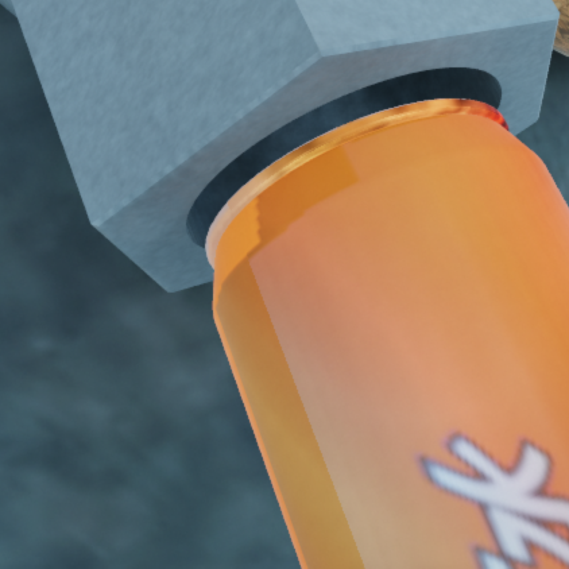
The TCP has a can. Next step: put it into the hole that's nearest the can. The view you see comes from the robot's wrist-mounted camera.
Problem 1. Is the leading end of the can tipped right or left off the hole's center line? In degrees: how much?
1° right
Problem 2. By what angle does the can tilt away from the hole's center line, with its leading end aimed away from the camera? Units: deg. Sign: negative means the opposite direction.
4
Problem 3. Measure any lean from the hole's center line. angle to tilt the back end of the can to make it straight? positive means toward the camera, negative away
-4°
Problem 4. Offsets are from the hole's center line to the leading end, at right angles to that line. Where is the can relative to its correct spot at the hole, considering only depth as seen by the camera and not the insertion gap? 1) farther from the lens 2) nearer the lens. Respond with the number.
2
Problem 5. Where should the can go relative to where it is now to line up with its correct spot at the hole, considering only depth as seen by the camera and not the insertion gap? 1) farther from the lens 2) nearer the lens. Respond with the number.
1
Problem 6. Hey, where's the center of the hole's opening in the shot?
(351, 165)
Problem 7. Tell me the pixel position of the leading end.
(361, 191)
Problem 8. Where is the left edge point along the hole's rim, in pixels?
(193, 242)
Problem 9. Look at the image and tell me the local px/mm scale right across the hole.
6.2
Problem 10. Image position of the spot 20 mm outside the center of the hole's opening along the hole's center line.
(403, 275)
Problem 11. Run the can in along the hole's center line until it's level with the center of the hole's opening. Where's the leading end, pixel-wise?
(344, 156)
